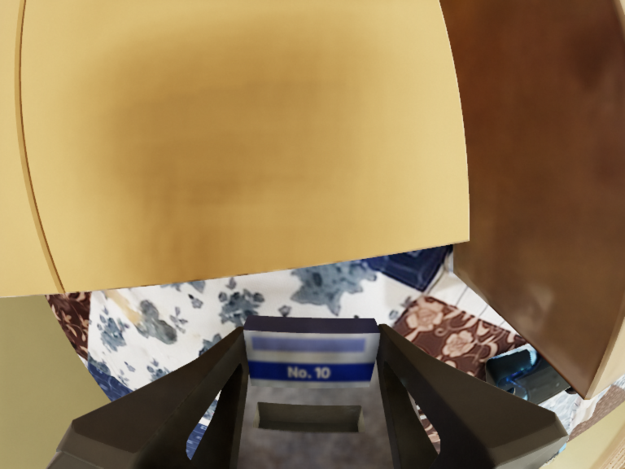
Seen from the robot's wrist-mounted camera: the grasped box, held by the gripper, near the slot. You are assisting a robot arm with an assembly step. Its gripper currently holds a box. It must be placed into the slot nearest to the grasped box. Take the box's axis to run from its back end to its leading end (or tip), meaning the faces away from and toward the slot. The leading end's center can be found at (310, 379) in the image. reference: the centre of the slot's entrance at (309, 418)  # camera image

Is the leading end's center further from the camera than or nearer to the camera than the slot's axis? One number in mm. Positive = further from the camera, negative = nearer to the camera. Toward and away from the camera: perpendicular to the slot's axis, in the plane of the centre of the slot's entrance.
-3.6
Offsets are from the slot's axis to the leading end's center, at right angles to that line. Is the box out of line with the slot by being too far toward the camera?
Yes
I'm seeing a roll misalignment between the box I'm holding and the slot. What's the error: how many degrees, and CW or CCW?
2° CCW
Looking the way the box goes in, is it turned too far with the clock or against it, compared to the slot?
Against it
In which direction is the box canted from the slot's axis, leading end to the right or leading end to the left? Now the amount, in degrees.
Right, 1°
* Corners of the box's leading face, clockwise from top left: (255, 368), (364, 369), (369, 387), (250, 386)
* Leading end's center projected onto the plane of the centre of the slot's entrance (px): (308, 423)
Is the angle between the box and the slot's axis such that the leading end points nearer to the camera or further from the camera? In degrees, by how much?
Nearer, 5°
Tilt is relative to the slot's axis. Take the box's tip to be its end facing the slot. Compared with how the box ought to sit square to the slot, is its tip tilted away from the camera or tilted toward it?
Toward it
